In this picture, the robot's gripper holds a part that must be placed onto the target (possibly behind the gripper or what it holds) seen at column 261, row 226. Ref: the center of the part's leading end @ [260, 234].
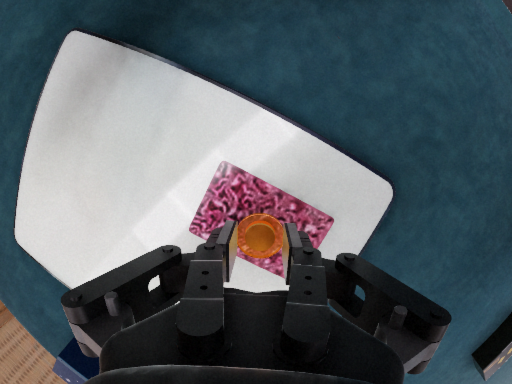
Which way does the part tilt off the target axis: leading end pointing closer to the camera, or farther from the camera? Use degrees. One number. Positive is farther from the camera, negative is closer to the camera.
-5
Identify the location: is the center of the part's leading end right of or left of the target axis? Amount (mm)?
0 mm
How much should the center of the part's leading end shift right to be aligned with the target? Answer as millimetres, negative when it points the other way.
0
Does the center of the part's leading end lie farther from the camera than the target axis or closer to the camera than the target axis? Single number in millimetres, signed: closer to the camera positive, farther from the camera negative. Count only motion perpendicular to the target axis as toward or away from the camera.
0
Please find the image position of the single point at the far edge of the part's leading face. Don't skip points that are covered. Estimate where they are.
[259, 254]
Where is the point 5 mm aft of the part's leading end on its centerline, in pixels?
[260, 237]
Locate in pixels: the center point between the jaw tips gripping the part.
[259, 240]
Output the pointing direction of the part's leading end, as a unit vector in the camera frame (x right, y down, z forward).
[0.04, -0.28, 0.96]
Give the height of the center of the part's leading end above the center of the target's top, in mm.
17
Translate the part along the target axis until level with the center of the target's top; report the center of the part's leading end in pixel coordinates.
[260, 225]
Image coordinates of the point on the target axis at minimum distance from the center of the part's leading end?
[260, 235]
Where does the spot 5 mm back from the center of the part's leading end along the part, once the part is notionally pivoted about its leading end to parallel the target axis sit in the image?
[260, 237]
